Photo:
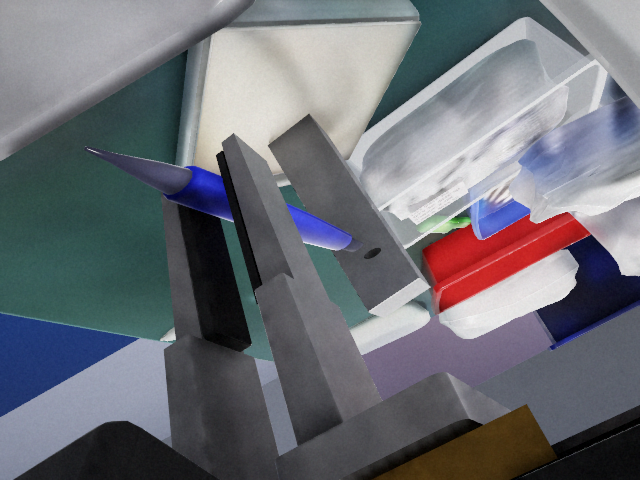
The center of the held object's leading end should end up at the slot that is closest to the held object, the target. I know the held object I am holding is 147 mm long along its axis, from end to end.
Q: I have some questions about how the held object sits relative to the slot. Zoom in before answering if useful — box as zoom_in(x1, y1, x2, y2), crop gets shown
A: zoom_in(310, 180, 410, 280)
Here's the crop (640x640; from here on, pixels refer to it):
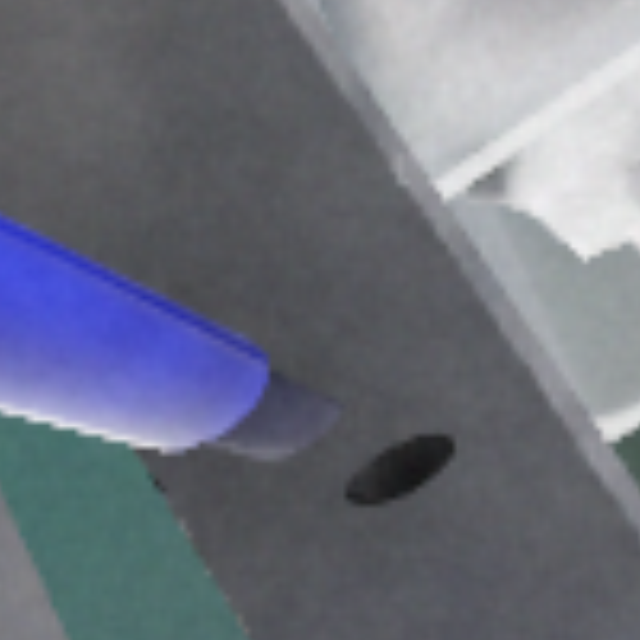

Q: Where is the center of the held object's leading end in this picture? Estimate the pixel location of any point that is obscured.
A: [308, 433]

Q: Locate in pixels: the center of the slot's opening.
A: [400, 470]

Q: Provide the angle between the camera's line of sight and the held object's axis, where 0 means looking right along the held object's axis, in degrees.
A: 20°

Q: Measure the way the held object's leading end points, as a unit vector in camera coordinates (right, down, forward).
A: [0.39, 0.13, 0.91]

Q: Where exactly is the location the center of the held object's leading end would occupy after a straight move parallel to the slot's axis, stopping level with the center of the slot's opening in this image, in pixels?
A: [350, 463]

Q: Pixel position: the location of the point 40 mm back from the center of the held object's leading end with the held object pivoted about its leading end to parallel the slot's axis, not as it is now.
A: [102, 288]

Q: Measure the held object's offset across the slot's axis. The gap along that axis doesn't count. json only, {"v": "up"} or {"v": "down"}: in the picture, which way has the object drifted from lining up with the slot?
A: {"v": "up"}

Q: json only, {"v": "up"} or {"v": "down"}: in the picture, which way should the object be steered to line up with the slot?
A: {"v": "down"}

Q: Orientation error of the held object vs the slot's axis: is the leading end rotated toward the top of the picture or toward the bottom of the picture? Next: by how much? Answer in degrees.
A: up, 5°

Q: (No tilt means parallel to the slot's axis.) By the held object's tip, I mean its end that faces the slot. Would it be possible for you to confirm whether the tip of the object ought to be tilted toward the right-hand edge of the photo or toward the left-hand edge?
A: It ought to be tilted toward the left-hand edge.

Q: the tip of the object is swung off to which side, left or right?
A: right
